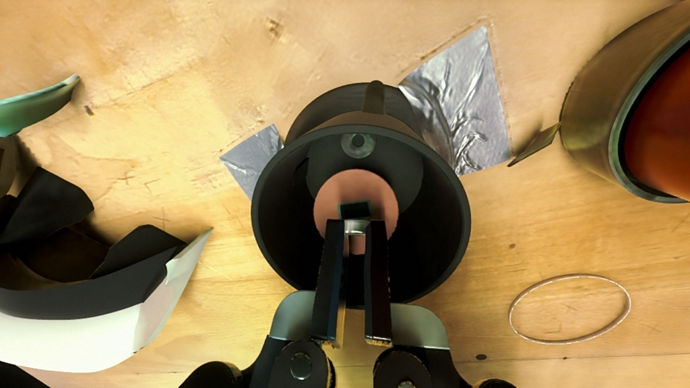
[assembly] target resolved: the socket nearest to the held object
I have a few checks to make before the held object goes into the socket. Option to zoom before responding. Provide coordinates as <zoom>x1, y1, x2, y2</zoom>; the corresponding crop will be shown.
<zoom>300, 180, 400, 280</zoom>
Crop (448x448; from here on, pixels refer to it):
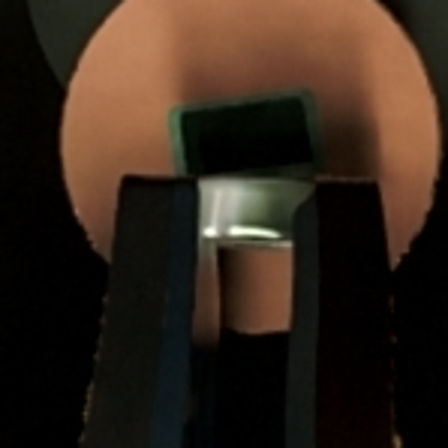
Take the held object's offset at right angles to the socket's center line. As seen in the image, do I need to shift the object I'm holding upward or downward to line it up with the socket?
upward
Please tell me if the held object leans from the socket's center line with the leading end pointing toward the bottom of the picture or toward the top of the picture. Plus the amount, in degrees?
down, 11°
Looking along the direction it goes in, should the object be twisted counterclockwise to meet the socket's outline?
Yes.
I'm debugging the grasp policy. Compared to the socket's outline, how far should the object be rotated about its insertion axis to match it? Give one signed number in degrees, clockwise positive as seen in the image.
-10°
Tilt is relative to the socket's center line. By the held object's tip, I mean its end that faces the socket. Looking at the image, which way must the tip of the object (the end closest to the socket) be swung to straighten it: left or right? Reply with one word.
right
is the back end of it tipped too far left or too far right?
right
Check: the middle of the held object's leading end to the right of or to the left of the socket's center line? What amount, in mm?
right, 2.8 mm
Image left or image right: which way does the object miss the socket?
Image right
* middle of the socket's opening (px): (245, 140)
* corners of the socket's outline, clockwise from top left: (177, 112), (303, 94), (314, 168), (187, 185)
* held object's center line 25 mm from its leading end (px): (255, 208)
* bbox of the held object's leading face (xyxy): [221, 201, 311, 252]
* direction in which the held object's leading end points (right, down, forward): [0.10, 0.22, 0.97]
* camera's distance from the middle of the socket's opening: 10.5 cm
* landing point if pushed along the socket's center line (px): (270, 219)
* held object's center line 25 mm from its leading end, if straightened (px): (240, 269)
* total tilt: 11°
